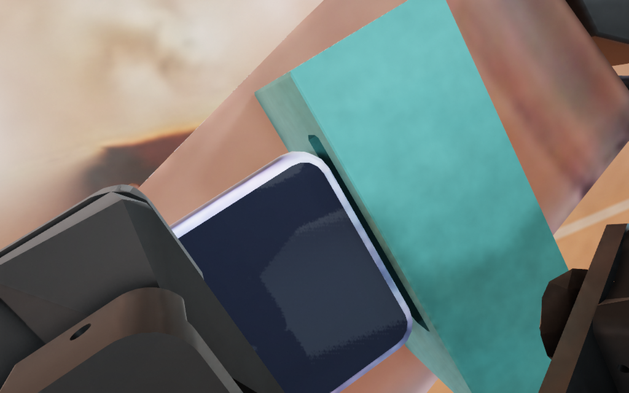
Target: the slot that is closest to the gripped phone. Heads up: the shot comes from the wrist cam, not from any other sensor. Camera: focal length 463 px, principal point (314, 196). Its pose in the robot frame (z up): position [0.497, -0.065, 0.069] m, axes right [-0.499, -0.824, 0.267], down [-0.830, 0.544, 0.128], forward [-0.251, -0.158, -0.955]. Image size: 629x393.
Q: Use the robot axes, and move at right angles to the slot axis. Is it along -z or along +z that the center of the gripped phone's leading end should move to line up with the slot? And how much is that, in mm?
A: 0.0 mm

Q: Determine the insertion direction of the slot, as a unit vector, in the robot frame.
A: [0.00, -1.00, 0.00]

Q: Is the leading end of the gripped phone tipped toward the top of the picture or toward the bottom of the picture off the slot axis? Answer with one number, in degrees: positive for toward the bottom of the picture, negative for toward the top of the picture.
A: 0.3

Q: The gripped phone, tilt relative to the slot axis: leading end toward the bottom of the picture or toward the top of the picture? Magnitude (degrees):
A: 0.3° down

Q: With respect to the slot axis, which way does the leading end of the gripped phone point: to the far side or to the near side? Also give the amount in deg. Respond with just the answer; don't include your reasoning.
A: 0.7° to the near side

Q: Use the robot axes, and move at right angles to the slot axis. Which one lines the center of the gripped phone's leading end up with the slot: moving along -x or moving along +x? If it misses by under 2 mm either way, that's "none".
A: none

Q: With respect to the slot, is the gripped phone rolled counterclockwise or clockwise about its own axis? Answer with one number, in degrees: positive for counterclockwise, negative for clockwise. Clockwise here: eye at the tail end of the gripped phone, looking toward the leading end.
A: -2.4

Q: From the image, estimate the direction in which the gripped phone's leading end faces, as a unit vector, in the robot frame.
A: [0.00, -1.00, 0.01]
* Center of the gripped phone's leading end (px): (367, 239)
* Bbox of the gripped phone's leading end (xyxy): [313, 152, 418, 322]
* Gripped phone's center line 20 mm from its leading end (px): (317, 273)
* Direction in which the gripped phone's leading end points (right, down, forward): [0.83, -0.54, 0.15]
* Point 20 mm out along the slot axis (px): (320, 271)
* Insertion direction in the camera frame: [0.82, -0.54, 0.16]
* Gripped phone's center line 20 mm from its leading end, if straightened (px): (317, 273)
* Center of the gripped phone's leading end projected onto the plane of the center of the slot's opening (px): (370, 237)
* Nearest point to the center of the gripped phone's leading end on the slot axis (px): (366, 238)
